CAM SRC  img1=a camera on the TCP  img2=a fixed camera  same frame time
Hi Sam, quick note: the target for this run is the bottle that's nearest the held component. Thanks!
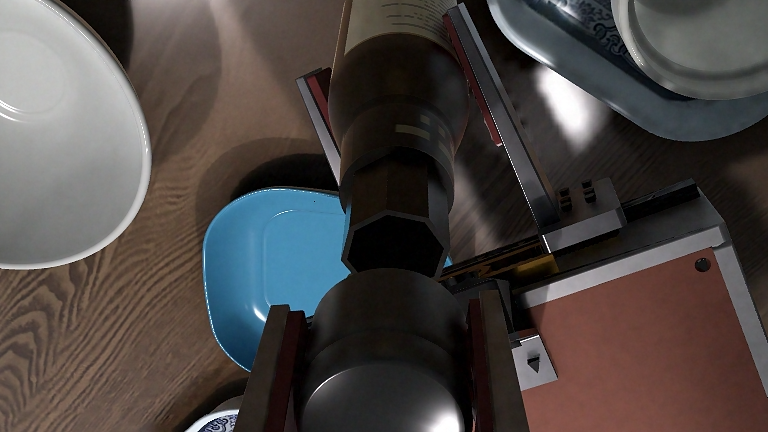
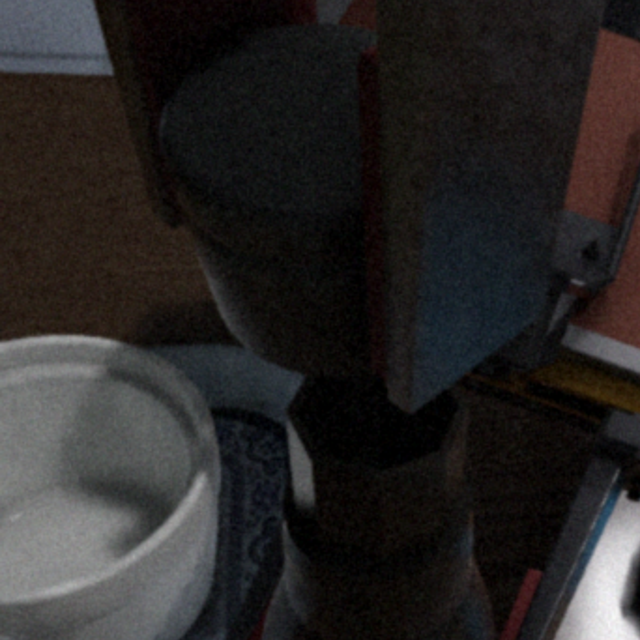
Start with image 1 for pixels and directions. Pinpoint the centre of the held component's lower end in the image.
[389, 335]

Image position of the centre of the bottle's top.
[395, 253]

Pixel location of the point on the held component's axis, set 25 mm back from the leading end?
[384, 421]

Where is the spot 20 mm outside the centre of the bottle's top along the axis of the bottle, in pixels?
[393, 312]

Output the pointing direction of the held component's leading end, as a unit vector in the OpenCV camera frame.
[0.04, -0.46, 0.89]

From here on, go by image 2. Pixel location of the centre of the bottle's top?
[379, 408]

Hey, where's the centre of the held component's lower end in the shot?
[351, 272]

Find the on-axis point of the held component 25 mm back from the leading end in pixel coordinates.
[316, 122]

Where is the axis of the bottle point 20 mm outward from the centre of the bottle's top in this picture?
[377, 316]

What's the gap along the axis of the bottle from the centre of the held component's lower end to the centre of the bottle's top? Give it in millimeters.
31 mm

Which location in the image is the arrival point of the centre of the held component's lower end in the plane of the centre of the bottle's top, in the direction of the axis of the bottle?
[357, 426]

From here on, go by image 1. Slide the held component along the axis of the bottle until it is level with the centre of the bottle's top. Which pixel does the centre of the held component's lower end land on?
[392, 239]

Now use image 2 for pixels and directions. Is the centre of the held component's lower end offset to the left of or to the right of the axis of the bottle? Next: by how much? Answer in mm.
left, 3 mm

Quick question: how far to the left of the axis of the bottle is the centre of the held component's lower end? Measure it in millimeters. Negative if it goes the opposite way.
3

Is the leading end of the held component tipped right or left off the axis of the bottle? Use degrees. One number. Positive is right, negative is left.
6

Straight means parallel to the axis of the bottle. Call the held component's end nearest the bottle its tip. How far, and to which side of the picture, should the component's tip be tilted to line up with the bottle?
6° to the left

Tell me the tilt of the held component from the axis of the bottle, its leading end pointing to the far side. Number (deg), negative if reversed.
6

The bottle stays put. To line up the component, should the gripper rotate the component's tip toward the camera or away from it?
Rotate the tip 6° toward the camera.

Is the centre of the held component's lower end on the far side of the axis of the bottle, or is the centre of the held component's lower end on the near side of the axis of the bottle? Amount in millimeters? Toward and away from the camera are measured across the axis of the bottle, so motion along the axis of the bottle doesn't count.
near side, 3 mm

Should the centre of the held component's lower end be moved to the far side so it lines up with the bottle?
yes

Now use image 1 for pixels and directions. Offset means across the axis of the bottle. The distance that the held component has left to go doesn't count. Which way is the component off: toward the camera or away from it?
Toward the camera, 4 mm.

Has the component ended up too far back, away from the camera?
No
